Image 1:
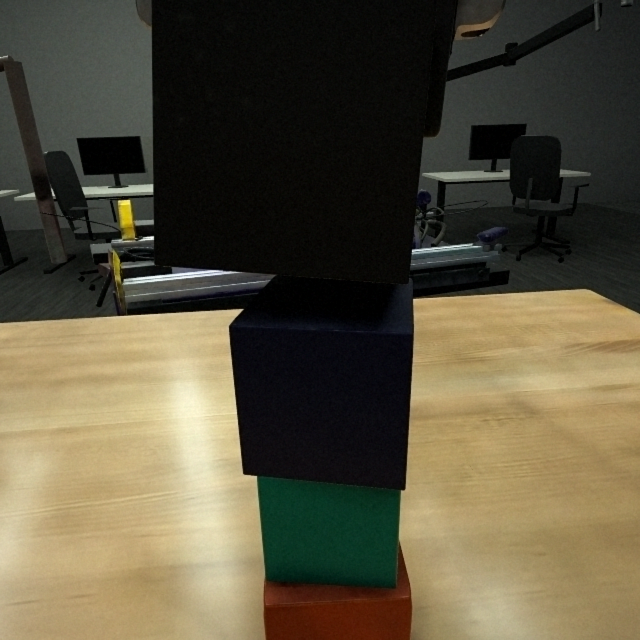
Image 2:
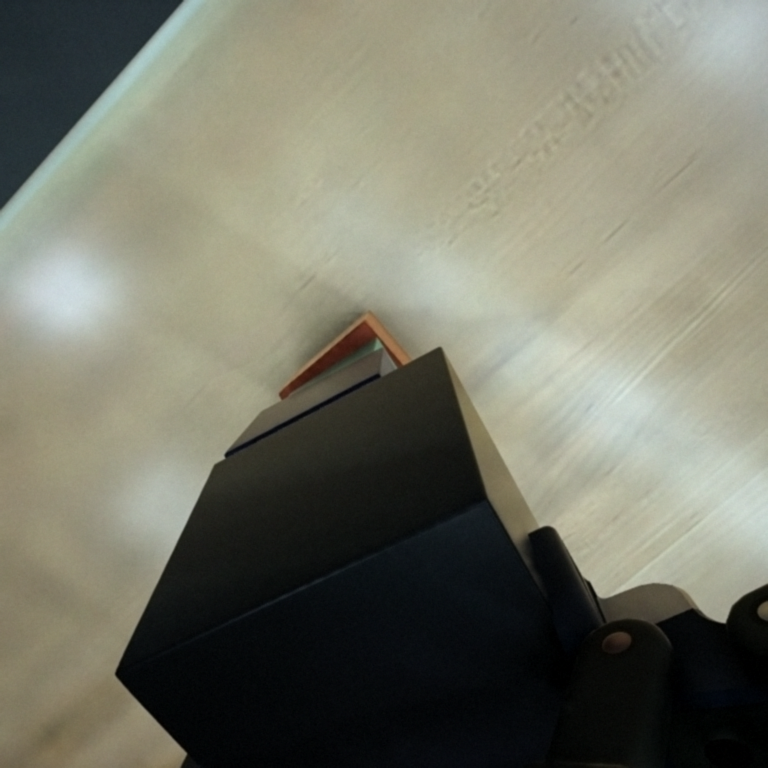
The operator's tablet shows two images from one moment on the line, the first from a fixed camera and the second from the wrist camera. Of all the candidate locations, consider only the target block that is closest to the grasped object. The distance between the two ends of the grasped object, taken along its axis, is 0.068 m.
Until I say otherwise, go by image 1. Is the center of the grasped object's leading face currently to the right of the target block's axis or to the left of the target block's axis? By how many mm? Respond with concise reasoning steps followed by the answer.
Leading end at [301, 264], target block at [331, 298]
Gap along the axis ≈ 8.7 mm
Pushed straight on, it lands at [302, 290]
Its miss has a component of 28.9 px to the left
Scale that way ≈ 3.16 px/mm
Offset = 28.9 / 3.16 = 9.1 mm
=> Left, 9.1 mm
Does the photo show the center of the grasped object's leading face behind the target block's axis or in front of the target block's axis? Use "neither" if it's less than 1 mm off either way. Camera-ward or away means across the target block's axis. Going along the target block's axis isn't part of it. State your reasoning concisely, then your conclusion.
Image 1: leading end at [301, 264], target block at [331, 298]
Image 2: leading end at [386, 504], target block at [343, 490]
Let g be the gap along the axis, d the offset away from image 1's camera, and s the offset to the right in image 1
s ≈ -9.1 mm
In image 1 it looks 10.8 mm out along the axis: 0.95 g + 0.32 d + 0.01 s = 10.8
In image 2 it looks 12.1 mm across the axis (right is positive): 0.79 d - 0.61 s = 12.1
Solving: g = 8.7 mm, d = 8.3 mm
=> Behind
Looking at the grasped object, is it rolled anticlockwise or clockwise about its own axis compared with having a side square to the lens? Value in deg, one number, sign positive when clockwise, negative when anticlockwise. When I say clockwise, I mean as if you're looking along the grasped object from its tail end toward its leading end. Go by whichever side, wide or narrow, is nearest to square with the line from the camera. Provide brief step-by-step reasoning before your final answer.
Across its leading end, its midline runs from [203, 257] to [406, 272]
Square to the camera, that would run from [197, 259] to [403, 270]
So it's rolled about 11° clockwise
=> 11
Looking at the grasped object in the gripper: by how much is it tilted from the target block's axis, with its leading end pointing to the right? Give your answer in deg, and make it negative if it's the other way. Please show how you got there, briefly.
Leading end at [301, 264]
50 mm back along its center line: [309, 95]
If it were straight, that would be at [294, 90]
The difference has a component of 14.7 px to the right
At about 3.48 px/mm, that's 14.7 / 3.48 = 4.2 mm
Its tail end leans asin(4.2 / 50) = 5° that way, so its leading end points to the left
=> -5
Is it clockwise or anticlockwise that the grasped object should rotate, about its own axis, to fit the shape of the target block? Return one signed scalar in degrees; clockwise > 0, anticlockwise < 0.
1
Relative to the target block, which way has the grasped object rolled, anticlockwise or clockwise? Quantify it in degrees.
Anticlockwise, 1°
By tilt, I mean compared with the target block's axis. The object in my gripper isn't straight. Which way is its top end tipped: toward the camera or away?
Away from the camera.
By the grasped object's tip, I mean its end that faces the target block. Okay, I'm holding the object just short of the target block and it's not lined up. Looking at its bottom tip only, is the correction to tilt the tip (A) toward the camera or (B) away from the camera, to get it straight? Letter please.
B
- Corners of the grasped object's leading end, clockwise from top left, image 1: [153, 265], [236, 252], [404, 263], [408, 285]
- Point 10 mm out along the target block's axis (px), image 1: [331, 266]
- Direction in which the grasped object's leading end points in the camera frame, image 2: [-0.02, -0.37, 0.93]
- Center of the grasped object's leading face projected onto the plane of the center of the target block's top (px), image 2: [386, 492]
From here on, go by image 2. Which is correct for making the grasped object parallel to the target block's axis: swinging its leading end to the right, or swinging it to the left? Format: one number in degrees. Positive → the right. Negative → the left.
4
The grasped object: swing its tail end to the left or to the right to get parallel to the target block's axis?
Left
